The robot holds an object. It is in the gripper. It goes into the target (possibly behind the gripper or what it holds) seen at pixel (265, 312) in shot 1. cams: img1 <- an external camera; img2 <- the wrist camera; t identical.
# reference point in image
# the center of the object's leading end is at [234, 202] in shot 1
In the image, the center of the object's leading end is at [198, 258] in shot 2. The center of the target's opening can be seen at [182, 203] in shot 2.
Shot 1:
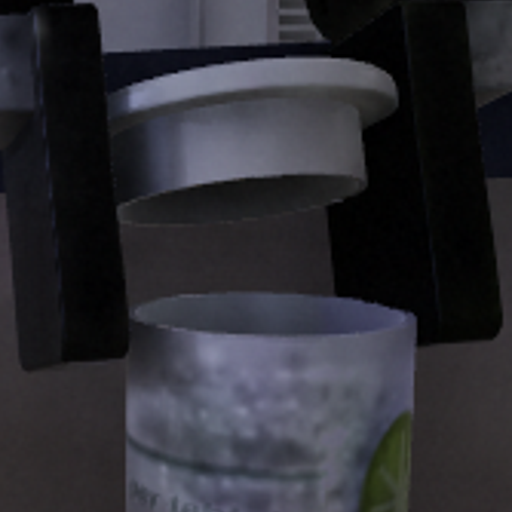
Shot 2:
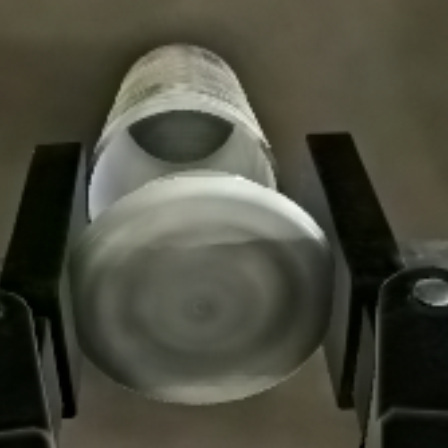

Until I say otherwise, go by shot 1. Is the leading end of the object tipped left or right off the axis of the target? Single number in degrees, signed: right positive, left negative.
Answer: 7
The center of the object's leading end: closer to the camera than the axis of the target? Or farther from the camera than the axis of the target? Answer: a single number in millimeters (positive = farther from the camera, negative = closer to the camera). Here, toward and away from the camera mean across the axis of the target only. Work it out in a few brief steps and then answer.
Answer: Shot 1: leading end at [234, 202], target at [265, 312]
Shot 2: leading end at [198, 258], target at [182, 203]
Let g be the gap along the axis, d the offset away from shot 1's camera, and s the offset to the right in shot 1
s ≈ -3.5 mm
In shot 1 it looks 12.2 mm out along the axis: 0.99 g + 0.16 d = 12.2
In shot 2 it looks 7.5 mm out along the axis: 0.28 g + 0.88 d - 0.38 s = 7.5
Solving: g = 11.8 mm, d = 3.3 mm
Final answer: 3.3
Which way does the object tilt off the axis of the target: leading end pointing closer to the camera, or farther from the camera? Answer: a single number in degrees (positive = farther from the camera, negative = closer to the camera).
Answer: -14
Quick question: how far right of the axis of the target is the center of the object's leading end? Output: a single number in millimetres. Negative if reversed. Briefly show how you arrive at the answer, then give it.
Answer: Leading end at [234, 202], target at [265, 312]
Gap along the axis ≈ 11.8 mm
Pushed straight in, it lands at [232, 307]
Its miss has a component of 33.0 px left
Scale that way ≈ 9.49 px/mm
Offset = 33.0 / 9.49 = 3.5 mm
Final answer: -3.5
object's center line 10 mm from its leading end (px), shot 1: [225, 115]
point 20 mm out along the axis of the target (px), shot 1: [269, 127]
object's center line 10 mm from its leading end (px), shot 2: [201, 303]
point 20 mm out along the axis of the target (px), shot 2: [184, 247]
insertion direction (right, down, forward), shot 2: [-0.01, -0.21, 0.98]
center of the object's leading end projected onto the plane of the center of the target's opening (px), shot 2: [196, 231]
